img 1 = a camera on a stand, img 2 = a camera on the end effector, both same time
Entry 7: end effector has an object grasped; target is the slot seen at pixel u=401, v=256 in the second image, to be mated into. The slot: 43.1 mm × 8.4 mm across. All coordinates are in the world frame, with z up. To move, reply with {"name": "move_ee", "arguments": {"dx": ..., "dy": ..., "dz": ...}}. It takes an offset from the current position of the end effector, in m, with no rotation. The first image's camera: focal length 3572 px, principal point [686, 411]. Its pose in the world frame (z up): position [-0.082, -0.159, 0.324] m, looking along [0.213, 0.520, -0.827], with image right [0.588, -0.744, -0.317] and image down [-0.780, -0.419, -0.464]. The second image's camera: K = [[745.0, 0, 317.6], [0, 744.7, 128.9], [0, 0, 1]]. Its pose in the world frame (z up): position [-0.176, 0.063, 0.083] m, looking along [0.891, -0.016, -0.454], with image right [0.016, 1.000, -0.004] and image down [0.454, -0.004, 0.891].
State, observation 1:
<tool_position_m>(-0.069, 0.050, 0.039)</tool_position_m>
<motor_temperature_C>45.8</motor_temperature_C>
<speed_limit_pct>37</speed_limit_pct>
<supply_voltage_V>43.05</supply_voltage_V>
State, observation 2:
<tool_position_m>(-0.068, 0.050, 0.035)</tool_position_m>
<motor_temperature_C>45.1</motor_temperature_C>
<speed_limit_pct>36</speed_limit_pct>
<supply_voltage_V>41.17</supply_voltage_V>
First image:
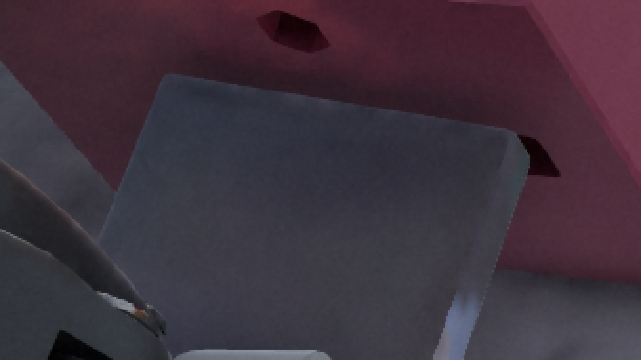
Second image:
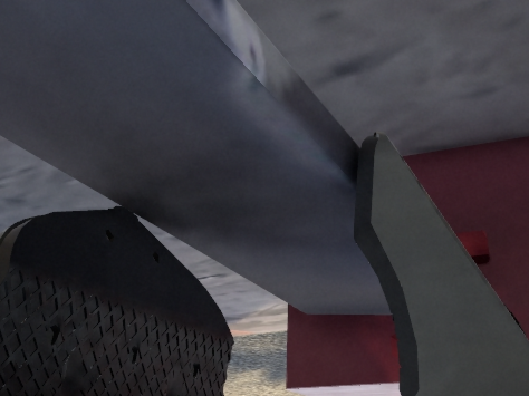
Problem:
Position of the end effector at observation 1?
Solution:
(-0.069, 0.050, 0.039)
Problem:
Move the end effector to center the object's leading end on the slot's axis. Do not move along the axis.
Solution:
{"name": "move_ee", "arguments": {"dx": -0.001, "dy": 0.003, "dz": -0.012}}
